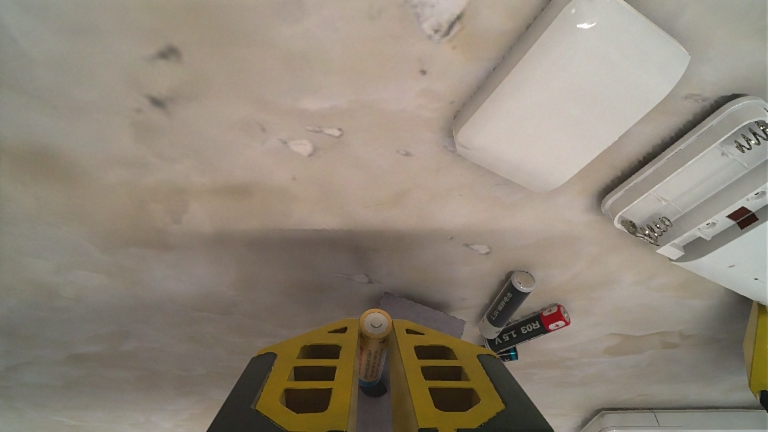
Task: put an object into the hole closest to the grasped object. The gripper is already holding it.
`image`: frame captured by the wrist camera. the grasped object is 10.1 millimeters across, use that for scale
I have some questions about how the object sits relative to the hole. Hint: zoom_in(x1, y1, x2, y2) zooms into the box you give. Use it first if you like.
zoom_in(320, 310, 420, 410)
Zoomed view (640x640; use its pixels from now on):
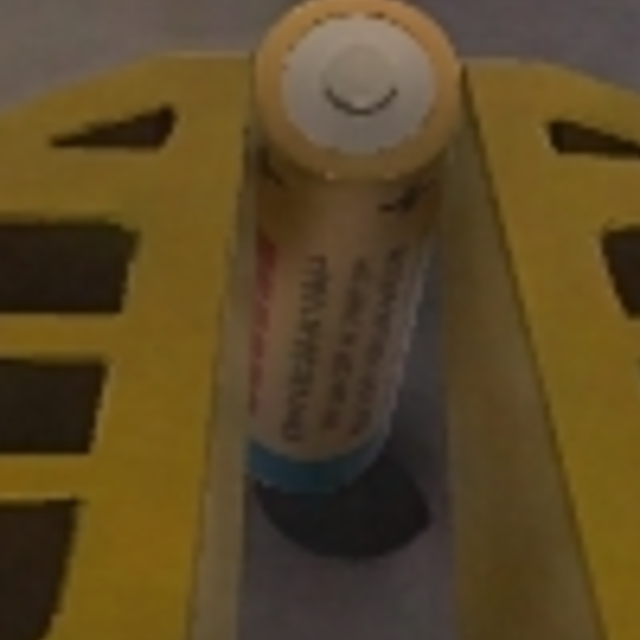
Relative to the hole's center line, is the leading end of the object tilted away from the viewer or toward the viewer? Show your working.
If it were straight, the object would be seen about 24° from end-on
It's seen about 21° from end-on
Its back end leans 24 - 21 = 3° toward the viewer, so its leading end points away from the viewer
Answer: away
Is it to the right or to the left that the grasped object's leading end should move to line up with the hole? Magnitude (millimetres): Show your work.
Leading end at (303, 411), hole at (350, 458)
Gap along the axis ≈ 4.2 mm
Pushed straight in, it lands at (299, 441)
Its miss has a component of 52.9 px to the left
Scale that way ≈ 16.93 px/mm
Offset = 52.9 / 16.93 = 3.1 mm
Answer: right, 3.1 mm
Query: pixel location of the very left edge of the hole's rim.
(248, 440)
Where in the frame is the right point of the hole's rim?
(451, 475)
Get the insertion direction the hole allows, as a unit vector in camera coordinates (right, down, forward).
[-0.09, 0.67, 0.73]
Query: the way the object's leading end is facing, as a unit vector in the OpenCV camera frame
[-0.09, 0.63, 0.77]
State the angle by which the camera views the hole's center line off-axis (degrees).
23°
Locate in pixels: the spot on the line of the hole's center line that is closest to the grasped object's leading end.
(355, 428)
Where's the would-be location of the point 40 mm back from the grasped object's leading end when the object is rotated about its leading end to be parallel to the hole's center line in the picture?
(354, 60)
